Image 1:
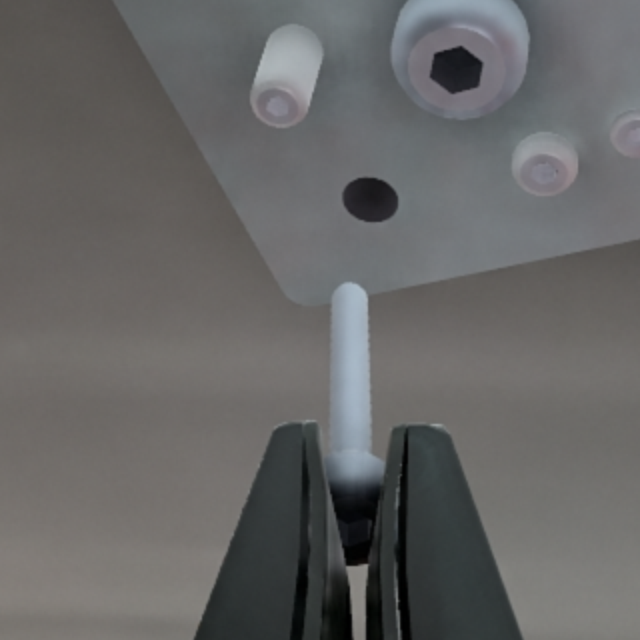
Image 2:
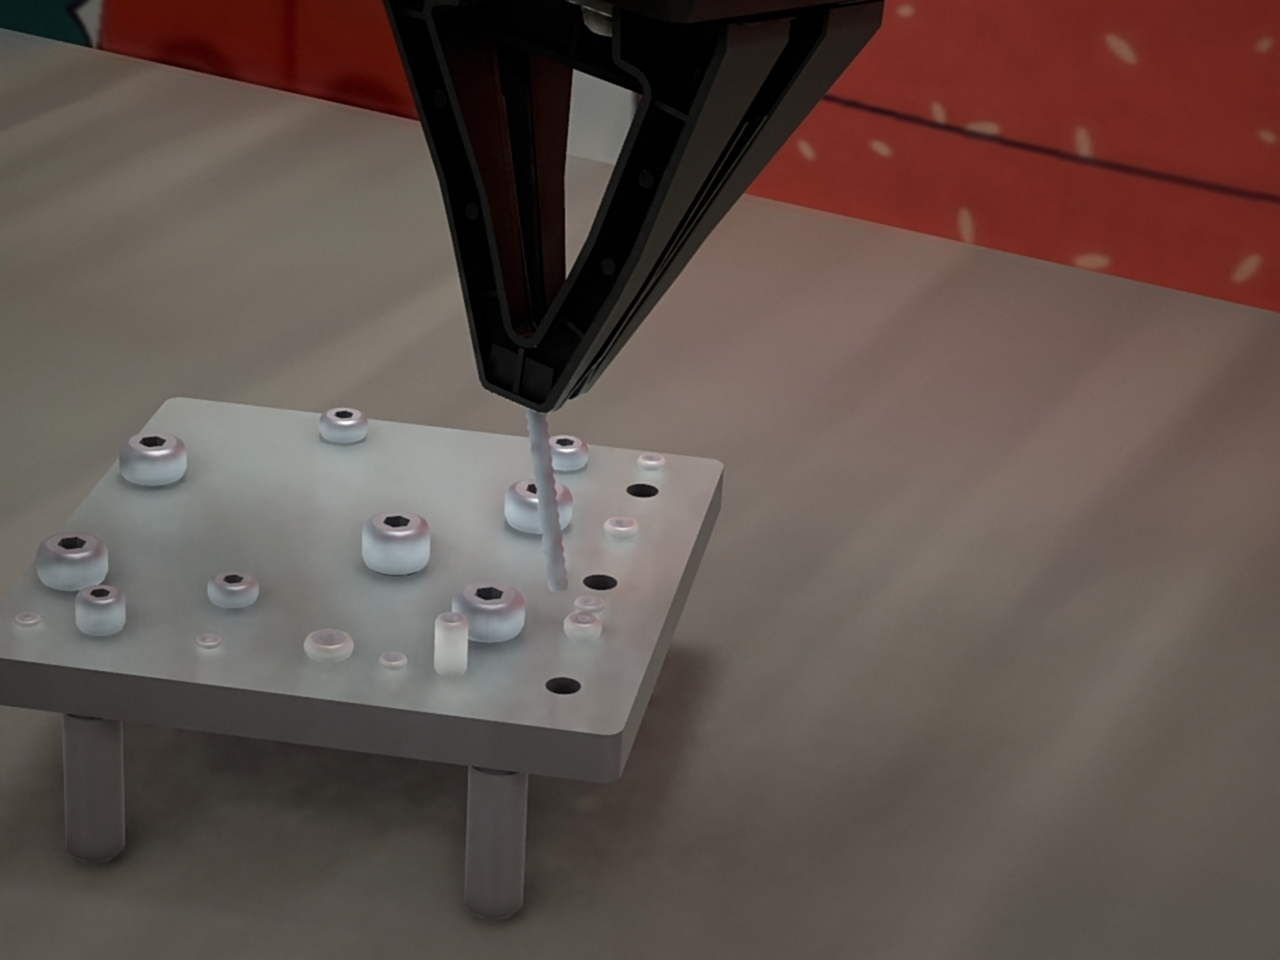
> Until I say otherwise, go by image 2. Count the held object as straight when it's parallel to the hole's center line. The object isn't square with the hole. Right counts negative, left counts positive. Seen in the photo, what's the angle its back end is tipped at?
10°
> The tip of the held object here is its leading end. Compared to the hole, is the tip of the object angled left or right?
Right.
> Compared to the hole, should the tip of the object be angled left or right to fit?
Left.
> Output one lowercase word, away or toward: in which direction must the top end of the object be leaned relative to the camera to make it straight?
toward
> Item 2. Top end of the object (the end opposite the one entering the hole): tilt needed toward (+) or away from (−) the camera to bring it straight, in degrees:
16°
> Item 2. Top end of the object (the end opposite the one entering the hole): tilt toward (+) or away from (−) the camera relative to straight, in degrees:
-16°
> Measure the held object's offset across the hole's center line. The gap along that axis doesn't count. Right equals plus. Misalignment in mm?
-2 mm
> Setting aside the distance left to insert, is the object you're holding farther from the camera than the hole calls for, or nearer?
Farther
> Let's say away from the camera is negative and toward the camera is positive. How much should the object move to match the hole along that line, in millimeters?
+1 mm
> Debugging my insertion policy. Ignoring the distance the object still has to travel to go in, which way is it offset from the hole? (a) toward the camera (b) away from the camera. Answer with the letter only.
b
